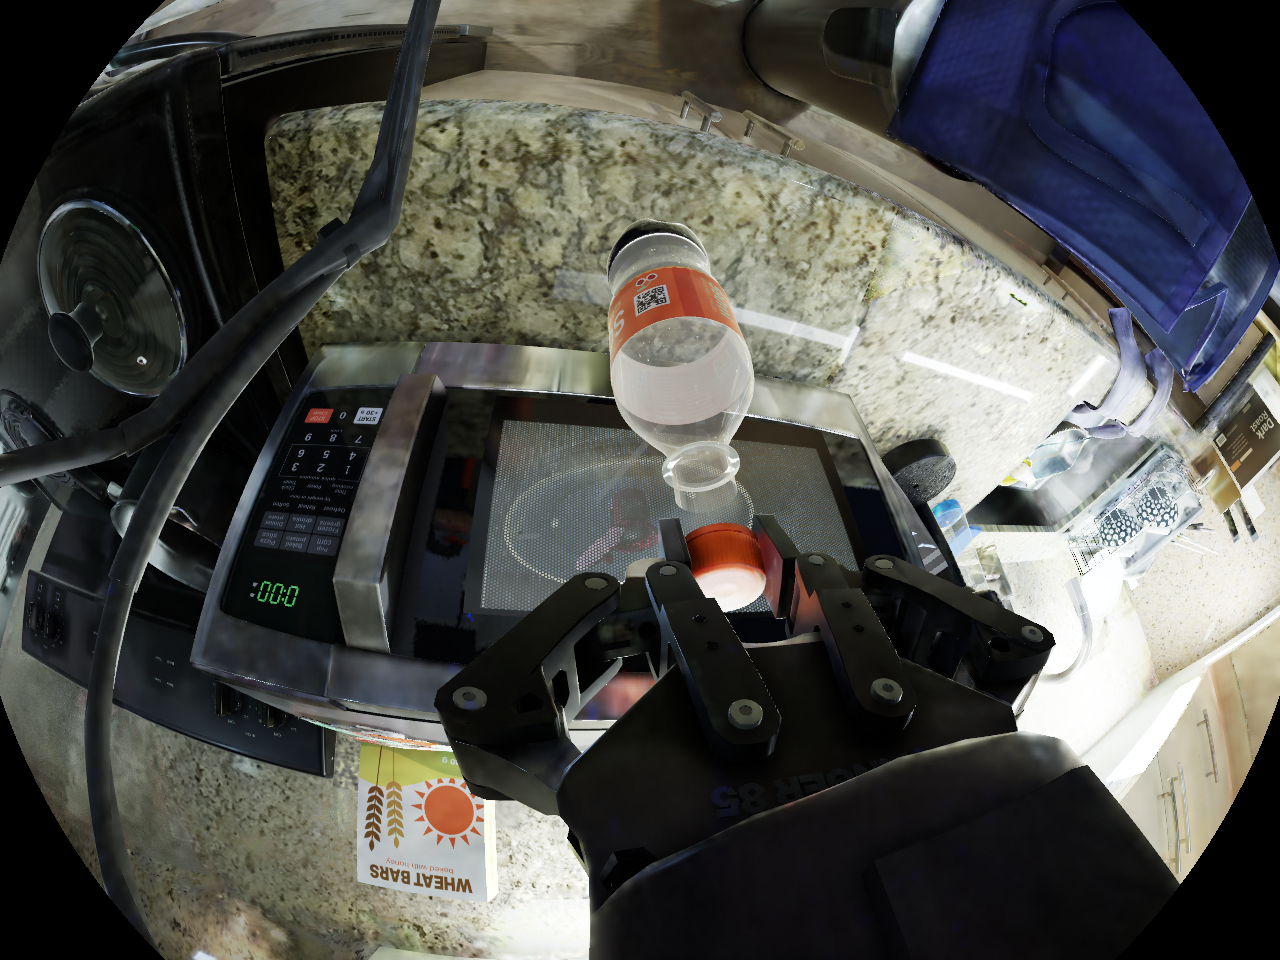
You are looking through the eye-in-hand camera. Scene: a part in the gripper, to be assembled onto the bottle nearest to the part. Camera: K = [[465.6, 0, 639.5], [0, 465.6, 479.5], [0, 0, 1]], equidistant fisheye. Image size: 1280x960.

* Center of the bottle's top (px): (701, 469)
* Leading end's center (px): (718, 551)
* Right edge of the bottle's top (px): (740, 462)
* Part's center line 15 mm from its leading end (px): (723, 586)
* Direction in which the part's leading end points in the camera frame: [-0.01, -0.67, 0.74]
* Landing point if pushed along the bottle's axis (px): (699, 456)
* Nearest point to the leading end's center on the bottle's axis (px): (718, 562)
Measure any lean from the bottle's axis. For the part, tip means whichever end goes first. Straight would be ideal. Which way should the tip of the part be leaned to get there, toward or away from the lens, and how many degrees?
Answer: Toward the lens, 11.7°
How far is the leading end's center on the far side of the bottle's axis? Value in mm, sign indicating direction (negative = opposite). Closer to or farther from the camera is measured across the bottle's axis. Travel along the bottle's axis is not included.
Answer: -9.3
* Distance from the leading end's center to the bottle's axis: 9.3 mm
